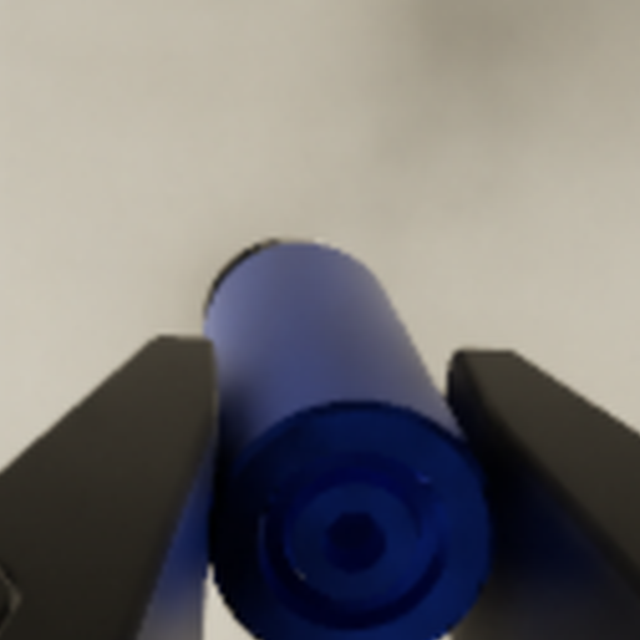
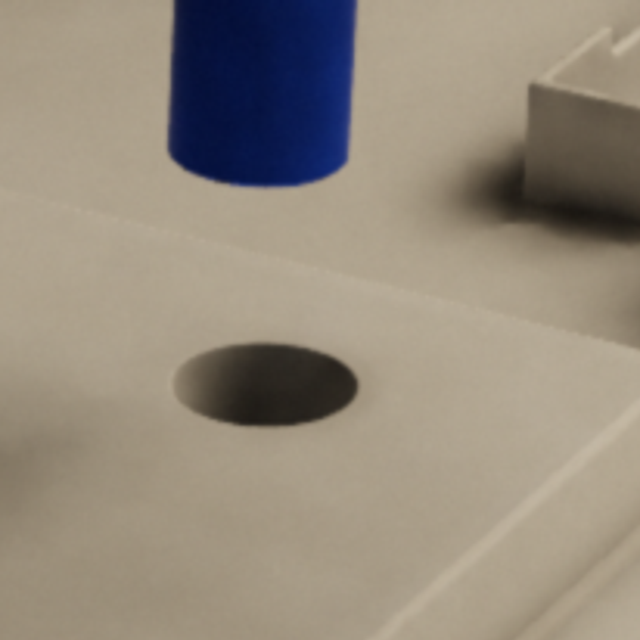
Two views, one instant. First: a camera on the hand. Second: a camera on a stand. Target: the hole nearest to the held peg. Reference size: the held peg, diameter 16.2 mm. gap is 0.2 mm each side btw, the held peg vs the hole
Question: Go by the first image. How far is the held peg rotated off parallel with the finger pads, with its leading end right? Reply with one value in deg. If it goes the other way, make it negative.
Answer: 0
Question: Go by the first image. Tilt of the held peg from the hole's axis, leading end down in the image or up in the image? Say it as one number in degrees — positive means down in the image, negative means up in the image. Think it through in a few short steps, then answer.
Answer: Leading end at (300, 336)
30 mm back along its center line: (328, 443)
If it were straight, that would be at (325, 411)
The difference has a component of 31.4 px down in the image
At about 14.77 px/mm, that's 31.4 / 14.77 = 2.1 mm
Its back end leans asin(2.1 / 30) = 4° that way, so its leading end points up in the image
=> -4
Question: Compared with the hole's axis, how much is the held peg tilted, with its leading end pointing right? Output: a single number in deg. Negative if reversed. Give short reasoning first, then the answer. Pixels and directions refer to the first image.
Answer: Leading end at (300, 336)
30 mm back along its center line: (328, 443)
If it were straight, that would be at (325, 411)
The difference has a component of 3.2 px right
At about 15.15 px/mm, that's 3.2 / 15.15 = 0.2 mm
Its back end leans asin(0.2 / 30) = 0° that way
=> 0
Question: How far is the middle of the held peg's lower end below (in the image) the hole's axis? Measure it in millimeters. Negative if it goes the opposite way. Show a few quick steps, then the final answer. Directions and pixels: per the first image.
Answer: Leading end at (300, 336), hole at (289, 322)
Gap along the axis ≈ 23.8 mm
Pushed straight in, it lands at (287, 296)
Its miss has a component of 26.4 px up in the image
Scale that way ≈ 10.06 px/mm
Offset = 26.4 / 10.06 = 2.6 mm
=> -2.6
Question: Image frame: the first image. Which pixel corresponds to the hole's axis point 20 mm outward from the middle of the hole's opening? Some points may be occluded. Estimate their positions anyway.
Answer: (300, 359)
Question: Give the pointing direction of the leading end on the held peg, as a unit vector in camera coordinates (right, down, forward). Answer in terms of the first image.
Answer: [-0.01, -0.14, 0.99]
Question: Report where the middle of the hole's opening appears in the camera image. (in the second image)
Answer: (264, 383)
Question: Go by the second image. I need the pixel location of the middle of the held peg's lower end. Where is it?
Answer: (257, 156)
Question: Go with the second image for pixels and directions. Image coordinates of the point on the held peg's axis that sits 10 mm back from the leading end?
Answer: (262, 51)
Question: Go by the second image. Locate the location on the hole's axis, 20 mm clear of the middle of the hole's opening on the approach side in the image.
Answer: (268, 183)
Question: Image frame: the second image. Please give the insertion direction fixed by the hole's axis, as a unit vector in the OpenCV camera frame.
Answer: [-0.01, 0.88, 0.47]
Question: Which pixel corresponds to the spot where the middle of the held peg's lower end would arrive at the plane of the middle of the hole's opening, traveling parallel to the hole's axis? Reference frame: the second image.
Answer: (252, 395)
